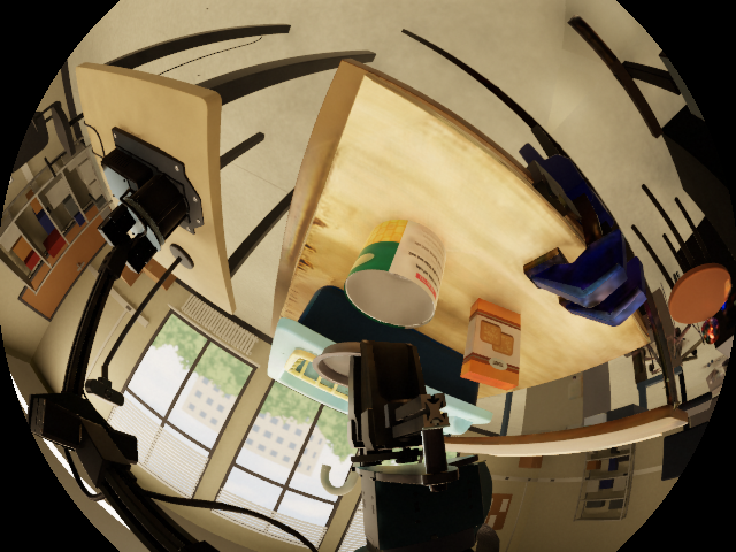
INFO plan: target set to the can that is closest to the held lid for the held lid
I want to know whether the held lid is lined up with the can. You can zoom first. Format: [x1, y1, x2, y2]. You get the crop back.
[280, 230, 500, 450]
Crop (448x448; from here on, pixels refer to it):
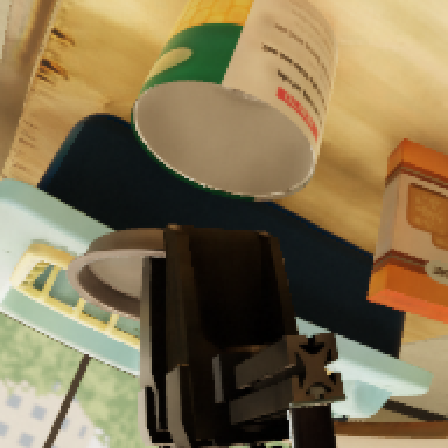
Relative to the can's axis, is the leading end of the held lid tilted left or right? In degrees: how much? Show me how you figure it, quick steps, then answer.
Leading end at (178,272)
10 mm back along its center line: (174,302)
If it were straight, that would be at (167,301)
The difference has a component of 6.4 px right
At about 3.37 px/mm, that's 6.4 / 3.37 = 1.9 mm
Its rear end leans asin(1.9 / 10) = 11° that way, so its leading end points left
So: 11 degrees left
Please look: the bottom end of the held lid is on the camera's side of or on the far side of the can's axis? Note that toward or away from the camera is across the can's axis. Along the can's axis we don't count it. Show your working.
Leading end at (178,272), can at (221,144)
Gap along the axis ≈ 45.6 mm
Pushed straight in, it lands at (223,153)
Its miss has a component of 8.3 px away from the camera
Scale that way ≈ 1.57 px/mm
Offset = 8.3 / 1.57 = 5.3 mm
So: far side
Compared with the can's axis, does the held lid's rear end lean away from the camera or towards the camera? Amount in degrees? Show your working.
If it were straight, the held lid would be seen about 72° from end-on
It's seen about 67° from end-on
Its rear end leans 72 - 67 = 5° towards the camera, so its leading end points away from the camera
So: 5 degrees towards
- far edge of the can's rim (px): (207,185)
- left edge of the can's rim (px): (135,112)
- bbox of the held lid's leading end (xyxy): [86, 227, 272, 304]
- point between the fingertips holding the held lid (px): (200,238)
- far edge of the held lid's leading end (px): (168,301)
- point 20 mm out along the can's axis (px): (203,193)
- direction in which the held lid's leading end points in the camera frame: [0.14, -0.73, 0.67]
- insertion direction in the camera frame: [0.33, -0.73, 0.59]
